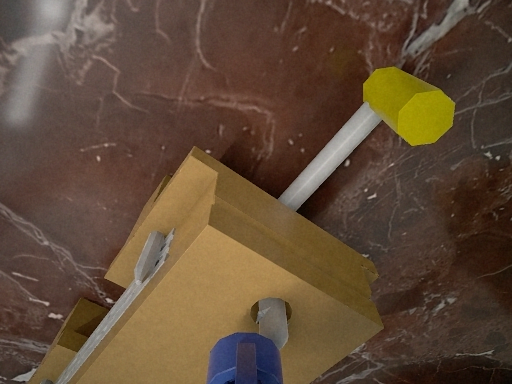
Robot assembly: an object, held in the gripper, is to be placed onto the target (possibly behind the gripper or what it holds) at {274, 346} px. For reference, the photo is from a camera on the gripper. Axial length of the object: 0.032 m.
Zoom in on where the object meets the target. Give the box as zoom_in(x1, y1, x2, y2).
zoom_in(190, 244, 330, 384)
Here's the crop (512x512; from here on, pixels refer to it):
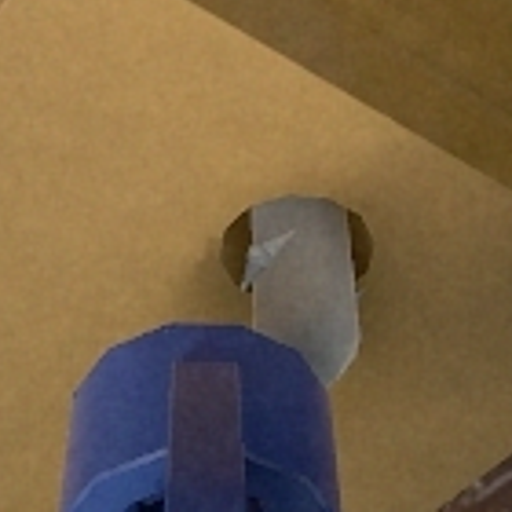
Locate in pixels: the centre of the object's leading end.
(201, 413)
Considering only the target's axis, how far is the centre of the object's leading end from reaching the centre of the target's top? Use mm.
4 mm
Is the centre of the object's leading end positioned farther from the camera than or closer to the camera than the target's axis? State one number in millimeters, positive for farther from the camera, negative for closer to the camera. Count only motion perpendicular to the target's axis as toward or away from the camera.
0
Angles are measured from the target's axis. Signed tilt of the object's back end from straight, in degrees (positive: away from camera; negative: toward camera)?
-5°
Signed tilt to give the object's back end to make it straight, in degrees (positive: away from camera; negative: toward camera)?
+5°
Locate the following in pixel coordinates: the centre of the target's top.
(309, 373)
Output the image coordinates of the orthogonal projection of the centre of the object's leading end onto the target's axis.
(311, 410)
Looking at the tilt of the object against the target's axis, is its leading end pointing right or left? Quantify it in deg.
0°
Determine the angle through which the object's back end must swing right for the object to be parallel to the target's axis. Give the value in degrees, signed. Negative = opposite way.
0
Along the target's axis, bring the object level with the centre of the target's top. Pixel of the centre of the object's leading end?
(202, 375)
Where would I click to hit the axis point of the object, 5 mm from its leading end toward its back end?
(200, 466)
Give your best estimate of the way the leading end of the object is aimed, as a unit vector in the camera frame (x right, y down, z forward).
[-0.02, -0.41, 0.91]
